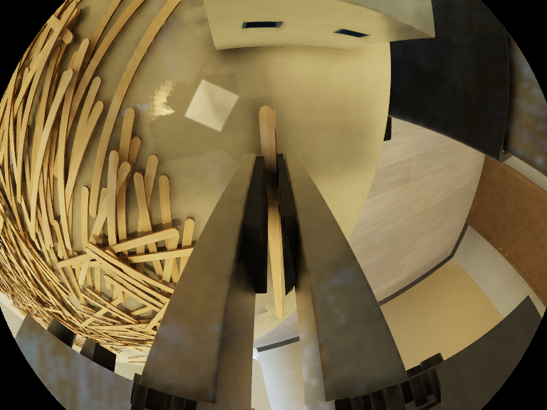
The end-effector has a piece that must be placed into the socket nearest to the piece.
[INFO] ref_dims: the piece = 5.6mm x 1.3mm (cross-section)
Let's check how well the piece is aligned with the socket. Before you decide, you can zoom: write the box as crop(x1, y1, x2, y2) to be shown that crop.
crop(130, 0, 380, 250)
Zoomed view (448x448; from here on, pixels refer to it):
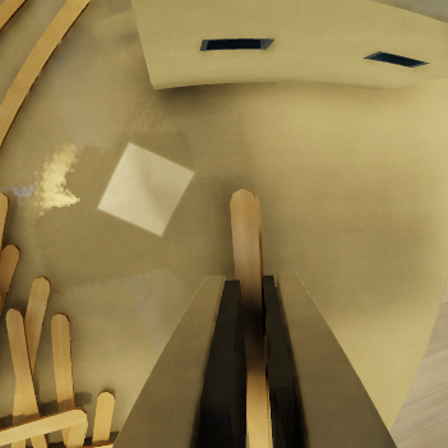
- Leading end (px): (243,188)
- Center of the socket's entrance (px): (236,44)
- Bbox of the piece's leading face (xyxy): [231, 187, 256, 189]
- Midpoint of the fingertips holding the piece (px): (253,328)
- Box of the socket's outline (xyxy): [205, 39, 268, 49]
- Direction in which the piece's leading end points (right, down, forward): [-0.05, -0.85, -0.53]
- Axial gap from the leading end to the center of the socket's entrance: 26.9 mm
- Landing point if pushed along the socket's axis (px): (234,50)
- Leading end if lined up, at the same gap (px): (246,189)
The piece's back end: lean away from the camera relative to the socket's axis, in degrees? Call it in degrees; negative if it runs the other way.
-1
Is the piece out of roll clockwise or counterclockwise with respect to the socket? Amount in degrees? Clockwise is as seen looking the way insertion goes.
38° counterclockwise
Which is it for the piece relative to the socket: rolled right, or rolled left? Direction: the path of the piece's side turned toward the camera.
Left
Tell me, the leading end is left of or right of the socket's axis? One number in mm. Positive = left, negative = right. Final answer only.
0.4
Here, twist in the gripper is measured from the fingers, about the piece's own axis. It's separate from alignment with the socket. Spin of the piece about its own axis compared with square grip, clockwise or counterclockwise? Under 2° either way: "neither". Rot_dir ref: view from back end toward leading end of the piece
Counterclockwise
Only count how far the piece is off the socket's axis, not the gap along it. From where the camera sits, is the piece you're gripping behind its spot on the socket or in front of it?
Behind
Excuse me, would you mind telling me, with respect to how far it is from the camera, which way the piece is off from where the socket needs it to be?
Too far from the camera
